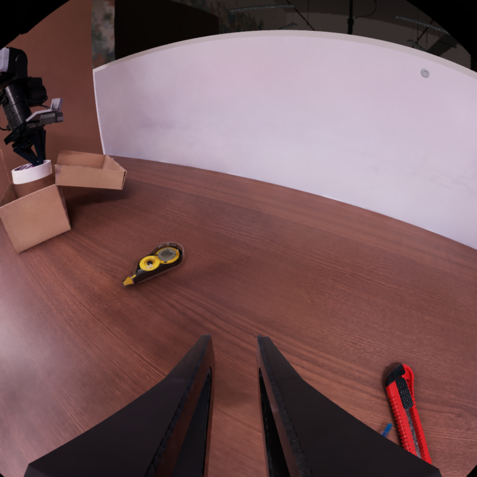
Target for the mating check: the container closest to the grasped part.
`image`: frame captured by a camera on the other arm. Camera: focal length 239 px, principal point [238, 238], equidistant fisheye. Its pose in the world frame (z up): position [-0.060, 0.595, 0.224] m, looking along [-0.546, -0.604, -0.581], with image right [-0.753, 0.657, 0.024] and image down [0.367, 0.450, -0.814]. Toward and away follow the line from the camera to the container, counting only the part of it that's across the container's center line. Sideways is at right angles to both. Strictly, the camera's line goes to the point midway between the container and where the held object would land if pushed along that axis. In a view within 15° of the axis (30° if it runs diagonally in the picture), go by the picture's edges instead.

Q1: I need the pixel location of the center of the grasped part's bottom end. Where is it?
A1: [32, 177]

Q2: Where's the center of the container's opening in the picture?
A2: [29, 182]

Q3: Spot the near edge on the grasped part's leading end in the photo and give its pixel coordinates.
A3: [34, 180]

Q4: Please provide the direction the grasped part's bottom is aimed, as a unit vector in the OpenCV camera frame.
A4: [-0.08, 0.87, 0.48]

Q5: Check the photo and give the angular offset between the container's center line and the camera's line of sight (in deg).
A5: 77.8

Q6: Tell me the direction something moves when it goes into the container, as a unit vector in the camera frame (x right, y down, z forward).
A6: [-0.02, 0.81, 0.58]

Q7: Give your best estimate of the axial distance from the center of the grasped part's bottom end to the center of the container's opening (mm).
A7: 13

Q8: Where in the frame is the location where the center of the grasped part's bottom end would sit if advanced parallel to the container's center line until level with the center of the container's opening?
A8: [34, 183]

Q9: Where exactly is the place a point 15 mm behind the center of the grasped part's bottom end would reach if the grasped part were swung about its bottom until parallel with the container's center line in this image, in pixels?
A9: [30, 170]

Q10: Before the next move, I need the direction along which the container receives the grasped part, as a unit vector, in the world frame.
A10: [0.00, 0.00, -1.00]

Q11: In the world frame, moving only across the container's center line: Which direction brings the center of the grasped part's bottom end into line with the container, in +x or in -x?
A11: +x

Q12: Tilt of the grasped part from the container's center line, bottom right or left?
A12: left

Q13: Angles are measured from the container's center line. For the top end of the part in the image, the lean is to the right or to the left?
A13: right

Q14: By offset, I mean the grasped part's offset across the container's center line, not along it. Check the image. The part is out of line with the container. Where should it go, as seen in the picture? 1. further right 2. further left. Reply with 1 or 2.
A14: 2
